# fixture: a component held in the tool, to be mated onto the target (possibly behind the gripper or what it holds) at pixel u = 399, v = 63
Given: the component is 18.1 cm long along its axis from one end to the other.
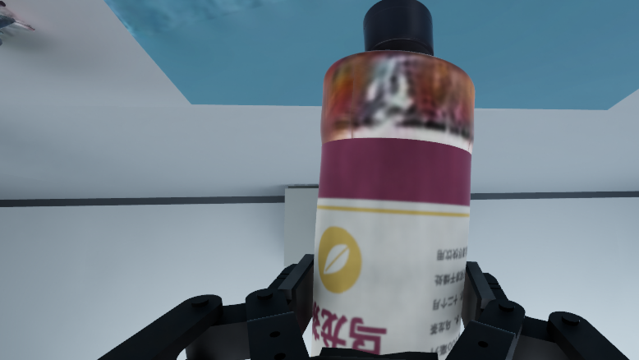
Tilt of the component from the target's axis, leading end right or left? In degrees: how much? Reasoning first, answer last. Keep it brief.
Leading end at x=399, y=80
50 mm back along its center line: x=393, y=197
If it were straight, that would be at x=404, y=194
The difference has a component of 12.1 px left
At about 2.39 px/mm, that's 12.1 / 2.39 = 5.1 mm
Its tail end leans asin(5.1 / 50) = 6° that way, so its leading end points right
So: 6° right

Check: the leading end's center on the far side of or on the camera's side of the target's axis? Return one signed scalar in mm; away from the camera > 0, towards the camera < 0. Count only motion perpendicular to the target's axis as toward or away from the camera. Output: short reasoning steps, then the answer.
Leading end at x=399, y=80, target at x=399, y=63
Gap along the axis ≈ 10.1 mm
Pushed straight on, it lands at x=398, y=58
Its miss has a component of 4.6 px towards the camera
Scale that way ≈ 1.51 px/mm
Offset = 4.6 / 1.51 = 3.0 mm
So: -3.0

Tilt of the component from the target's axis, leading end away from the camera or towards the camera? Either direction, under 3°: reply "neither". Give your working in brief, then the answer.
If it were straight, the component would be seen about 57° from end-on
It's seen about 69° from end-on
Its tail end leans 69 - 57 = 12° away from the camera, so its leading end points towards the camera
So: towards

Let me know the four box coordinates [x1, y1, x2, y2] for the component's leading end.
[328, 45, 468, 102]

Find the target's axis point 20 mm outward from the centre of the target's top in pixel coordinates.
x=401, y=105
